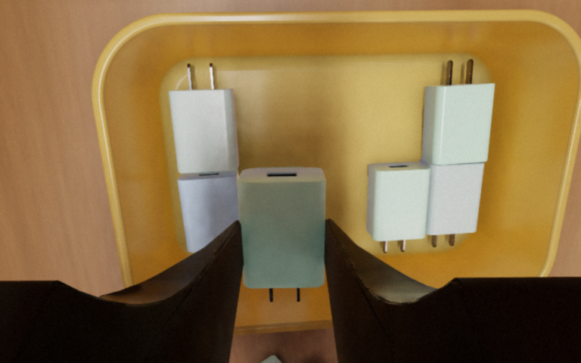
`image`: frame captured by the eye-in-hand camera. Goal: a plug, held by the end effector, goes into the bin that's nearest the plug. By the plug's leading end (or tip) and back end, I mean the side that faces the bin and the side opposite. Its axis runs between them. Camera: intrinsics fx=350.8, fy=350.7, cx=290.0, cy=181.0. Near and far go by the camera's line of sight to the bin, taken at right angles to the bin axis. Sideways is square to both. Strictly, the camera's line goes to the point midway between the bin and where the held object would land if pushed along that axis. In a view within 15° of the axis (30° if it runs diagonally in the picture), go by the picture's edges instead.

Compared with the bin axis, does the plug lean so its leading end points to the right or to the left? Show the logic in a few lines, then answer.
Leading end at [283, 216]
20 mm back along its center line: [282, 234]
If it were straight, that would be at [286, 233]
The difference has a component of 3.7 px to the left
At about 2.39 px/mm, that's 3.7 / 2.39 = 1.5 mm
Its back end leans asin(1.5 / 20) = 4° that way, so its leading end points to the right
Answer: right

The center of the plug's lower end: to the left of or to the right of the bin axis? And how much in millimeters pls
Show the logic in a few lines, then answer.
Leading end at [283, 216], bin at [351, 189]
Gap along the axis ≈ 10.9 mm
Pushed straight in, it lands at [282, 208]
Its miss has a component of 70.7 px to the left
Scale that way ≈ 1.99 px/mm
Offset = 70.7 / 1.99 = 35.5 mm
Answer: left, 35.5 mm

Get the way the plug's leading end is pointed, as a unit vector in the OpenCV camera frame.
[0.00, -0.28, 0.96]

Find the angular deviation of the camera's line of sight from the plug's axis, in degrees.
22°
